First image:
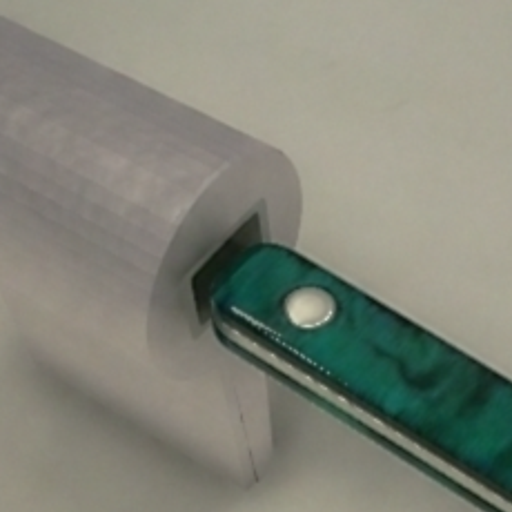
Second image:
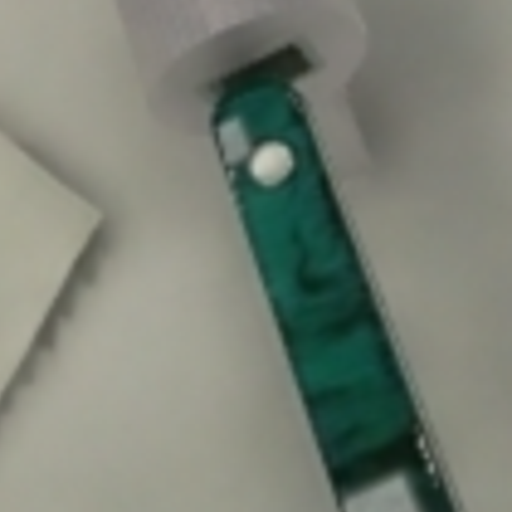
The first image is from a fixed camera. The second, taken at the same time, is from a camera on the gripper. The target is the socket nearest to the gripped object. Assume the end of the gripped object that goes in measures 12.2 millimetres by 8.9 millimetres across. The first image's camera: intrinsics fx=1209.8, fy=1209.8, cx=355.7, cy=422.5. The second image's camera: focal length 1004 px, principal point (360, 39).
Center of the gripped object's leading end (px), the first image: (227, 279)
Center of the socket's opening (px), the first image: (229, 269)
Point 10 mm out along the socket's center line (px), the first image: (296, 305)
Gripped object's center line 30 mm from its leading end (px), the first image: (438, 412)
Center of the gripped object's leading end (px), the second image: (251, 88)
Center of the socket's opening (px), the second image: (261, 77)
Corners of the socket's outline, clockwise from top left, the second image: (203, 85), (294, 41), (316, 69), (231, 110)
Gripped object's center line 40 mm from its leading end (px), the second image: (360, 387)
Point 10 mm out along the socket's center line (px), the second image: (286, 141)
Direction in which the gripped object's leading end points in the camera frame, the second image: [-0.36, -0.85, 0.39]
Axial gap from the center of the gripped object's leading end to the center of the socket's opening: 1.1 mm
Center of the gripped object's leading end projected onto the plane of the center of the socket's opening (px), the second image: (248, 81)
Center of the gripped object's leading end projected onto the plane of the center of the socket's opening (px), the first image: (219, 275)

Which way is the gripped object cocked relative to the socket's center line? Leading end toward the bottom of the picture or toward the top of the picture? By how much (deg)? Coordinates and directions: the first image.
Up, 4°

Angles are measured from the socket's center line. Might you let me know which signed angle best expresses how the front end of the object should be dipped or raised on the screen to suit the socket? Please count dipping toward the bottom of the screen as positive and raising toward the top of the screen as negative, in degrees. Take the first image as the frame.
+4°

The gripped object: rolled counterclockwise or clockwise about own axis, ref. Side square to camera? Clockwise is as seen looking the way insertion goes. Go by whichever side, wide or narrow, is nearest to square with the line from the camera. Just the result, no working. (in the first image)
Clockwise

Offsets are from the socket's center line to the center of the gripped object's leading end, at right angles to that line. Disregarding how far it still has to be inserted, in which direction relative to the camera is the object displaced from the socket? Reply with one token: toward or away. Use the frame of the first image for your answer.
toward

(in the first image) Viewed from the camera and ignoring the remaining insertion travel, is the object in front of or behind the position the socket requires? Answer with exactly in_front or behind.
in_front

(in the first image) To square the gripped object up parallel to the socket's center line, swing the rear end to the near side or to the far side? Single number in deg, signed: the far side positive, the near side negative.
-4

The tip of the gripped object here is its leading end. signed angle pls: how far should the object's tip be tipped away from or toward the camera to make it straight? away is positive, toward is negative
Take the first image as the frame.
+4°
